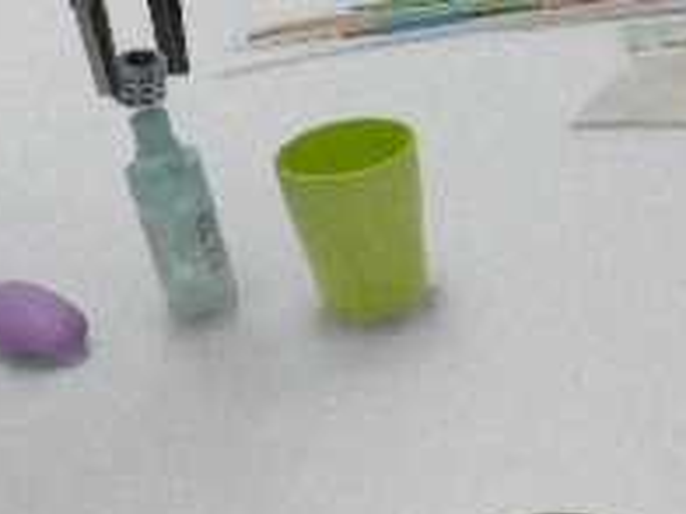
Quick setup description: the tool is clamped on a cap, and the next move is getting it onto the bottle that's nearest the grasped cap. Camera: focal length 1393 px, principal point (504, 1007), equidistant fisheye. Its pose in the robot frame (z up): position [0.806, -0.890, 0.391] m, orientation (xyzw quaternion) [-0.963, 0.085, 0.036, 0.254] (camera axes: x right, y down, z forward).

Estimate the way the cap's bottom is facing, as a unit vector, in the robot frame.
[-0.27, 0.18, -0.95]

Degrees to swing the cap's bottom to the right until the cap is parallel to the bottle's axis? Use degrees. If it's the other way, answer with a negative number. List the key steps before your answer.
Bottom at (140, 95)
20 mm back along its center line: (140, 63)
If it were straight, that would be at (130, 62)
The difference has a component of 9.8 px to the right
At about 2.04 px/mm, that's 9.8 / 2.04 = 4.8 mm
Its top leans asin(4.8 / 20) = 14° that way, so its bottom points to the left
=> 14

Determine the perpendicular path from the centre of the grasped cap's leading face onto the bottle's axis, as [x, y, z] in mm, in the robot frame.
[0.6, 0.7, 0.0]

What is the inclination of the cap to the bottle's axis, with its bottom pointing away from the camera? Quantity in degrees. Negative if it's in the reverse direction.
13

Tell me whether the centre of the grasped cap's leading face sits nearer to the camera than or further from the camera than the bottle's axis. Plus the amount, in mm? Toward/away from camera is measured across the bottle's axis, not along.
Can't tell exactly from this view: probably between 13.0 mm nearer and 10.0 mm further. A closer look or another angle would help.
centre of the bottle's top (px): (147, 114)
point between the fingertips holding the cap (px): (144, 83)
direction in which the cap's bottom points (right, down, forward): [-0.19, 0.35, 0.92]
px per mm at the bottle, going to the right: 2.0
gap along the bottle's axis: 12.0 mm
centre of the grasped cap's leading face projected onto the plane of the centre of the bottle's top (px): (146, 115)
